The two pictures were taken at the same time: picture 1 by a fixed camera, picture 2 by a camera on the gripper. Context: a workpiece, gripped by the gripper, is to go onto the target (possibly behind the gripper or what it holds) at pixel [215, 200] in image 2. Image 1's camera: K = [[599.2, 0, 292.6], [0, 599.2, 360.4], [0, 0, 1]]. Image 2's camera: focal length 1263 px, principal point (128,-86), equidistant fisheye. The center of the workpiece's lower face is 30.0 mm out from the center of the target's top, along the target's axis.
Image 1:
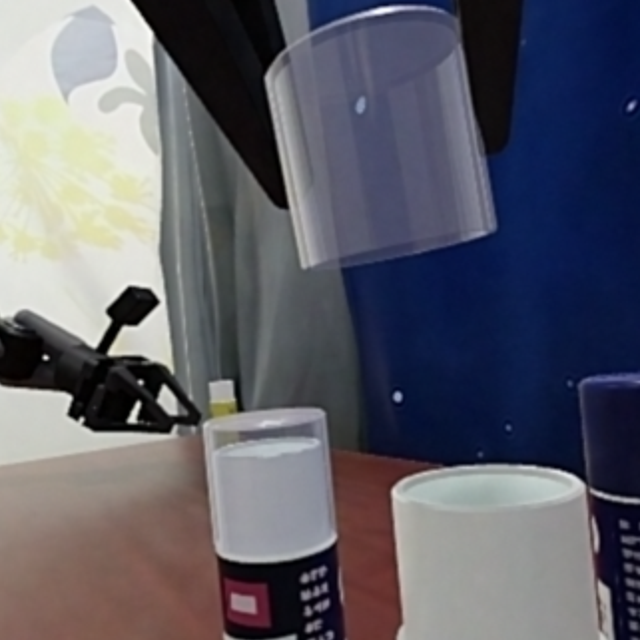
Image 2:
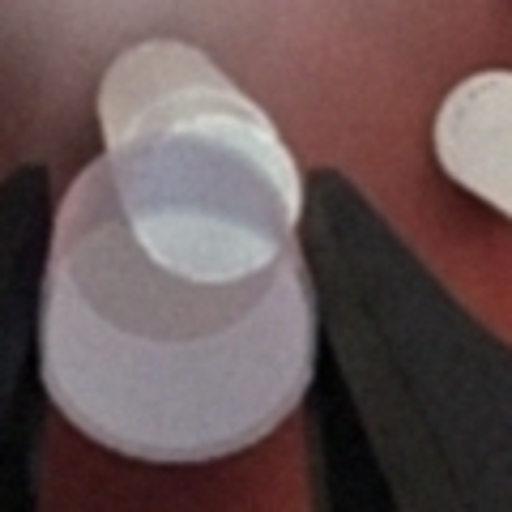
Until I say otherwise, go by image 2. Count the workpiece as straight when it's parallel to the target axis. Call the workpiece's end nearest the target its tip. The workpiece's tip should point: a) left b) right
a

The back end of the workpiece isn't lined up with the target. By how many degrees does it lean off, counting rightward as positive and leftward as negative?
-4°

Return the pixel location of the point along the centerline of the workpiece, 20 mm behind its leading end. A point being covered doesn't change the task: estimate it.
(177,320)

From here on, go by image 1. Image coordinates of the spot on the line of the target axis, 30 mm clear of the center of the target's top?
(460,239)

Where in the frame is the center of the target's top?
(483,483)

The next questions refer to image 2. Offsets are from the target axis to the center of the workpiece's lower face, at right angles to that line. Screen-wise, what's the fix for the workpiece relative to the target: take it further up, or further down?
Take it further down on the screen.

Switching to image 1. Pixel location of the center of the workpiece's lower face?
(396,251)

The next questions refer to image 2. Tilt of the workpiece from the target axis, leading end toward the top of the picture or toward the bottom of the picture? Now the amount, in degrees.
up, 6°

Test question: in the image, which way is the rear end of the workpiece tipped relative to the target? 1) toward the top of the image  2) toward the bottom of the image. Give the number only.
2

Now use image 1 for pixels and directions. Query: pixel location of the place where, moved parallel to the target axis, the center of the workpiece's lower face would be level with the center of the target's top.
(418,481)

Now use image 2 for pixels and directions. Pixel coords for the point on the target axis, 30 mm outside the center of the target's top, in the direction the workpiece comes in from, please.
(249,261)

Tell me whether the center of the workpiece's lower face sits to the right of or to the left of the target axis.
left

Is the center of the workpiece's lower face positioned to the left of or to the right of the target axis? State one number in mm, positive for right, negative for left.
-8

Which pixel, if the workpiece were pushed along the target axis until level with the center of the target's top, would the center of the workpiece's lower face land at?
(153,185)

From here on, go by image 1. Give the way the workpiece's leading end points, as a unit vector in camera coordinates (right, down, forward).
[0.19, 0.98, 0.08]

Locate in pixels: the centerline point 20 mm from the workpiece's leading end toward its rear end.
(368,95)

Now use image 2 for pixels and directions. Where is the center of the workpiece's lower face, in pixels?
(173,244)

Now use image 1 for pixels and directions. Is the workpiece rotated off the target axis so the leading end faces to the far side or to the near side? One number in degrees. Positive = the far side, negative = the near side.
5

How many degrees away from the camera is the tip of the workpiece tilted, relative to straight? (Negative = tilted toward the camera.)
5°
